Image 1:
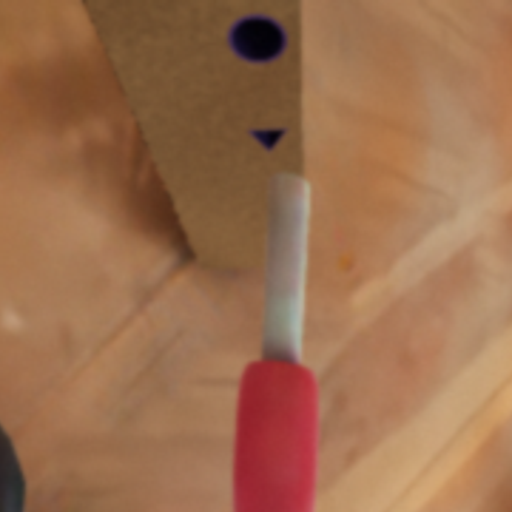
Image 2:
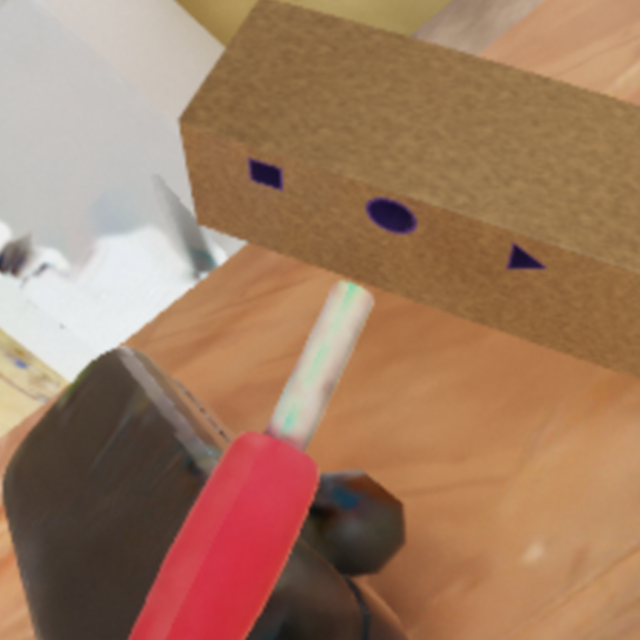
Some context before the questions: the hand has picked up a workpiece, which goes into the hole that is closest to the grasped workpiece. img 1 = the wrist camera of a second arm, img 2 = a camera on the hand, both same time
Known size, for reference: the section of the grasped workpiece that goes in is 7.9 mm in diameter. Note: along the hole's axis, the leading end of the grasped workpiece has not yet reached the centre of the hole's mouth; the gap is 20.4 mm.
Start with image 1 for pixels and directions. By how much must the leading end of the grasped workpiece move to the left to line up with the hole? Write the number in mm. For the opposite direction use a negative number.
3.7
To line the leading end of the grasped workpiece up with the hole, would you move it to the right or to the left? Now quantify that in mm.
Left, 3.7 mm
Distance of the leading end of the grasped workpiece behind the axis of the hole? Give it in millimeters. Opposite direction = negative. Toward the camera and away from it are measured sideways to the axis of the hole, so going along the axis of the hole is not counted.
0.8
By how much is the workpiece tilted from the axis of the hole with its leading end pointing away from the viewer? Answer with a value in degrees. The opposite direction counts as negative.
1
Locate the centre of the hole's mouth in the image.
(257, 40)
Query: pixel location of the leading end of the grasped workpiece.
(289, 184)
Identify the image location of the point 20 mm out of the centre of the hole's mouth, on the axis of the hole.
(268, 180)
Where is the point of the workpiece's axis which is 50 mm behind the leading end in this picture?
(275, 470)
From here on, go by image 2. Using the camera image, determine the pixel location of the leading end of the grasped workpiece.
(354, 292)
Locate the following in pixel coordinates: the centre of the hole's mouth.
(391, 216)
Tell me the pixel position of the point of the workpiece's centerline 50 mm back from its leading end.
(228, 551)
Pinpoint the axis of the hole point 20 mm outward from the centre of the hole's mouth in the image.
(350, 299)
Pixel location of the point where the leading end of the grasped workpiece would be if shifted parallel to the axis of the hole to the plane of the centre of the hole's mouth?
(396, 205)
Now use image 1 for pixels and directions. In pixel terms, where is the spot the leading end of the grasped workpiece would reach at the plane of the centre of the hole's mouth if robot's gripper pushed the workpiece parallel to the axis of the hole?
(279, 43)
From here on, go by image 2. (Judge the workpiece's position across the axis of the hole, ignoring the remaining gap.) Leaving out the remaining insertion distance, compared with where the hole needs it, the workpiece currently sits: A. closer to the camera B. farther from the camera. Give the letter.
A
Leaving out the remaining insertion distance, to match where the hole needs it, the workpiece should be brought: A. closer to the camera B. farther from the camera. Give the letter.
B
